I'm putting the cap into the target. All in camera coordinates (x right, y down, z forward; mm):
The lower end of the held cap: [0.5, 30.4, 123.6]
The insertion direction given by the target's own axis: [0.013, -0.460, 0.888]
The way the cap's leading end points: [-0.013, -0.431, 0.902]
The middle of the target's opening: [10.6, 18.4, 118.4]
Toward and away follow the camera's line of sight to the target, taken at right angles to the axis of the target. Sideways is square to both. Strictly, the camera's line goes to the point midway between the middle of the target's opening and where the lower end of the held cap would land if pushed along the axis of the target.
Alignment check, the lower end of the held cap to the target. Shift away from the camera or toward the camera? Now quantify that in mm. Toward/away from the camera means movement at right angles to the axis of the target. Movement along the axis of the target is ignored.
12 mm toward
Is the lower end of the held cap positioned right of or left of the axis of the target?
left
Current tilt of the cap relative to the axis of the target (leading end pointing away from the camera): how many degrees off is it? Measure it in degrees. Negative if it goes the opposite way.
2
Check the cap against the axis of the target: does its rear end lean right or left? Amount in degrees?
2° right
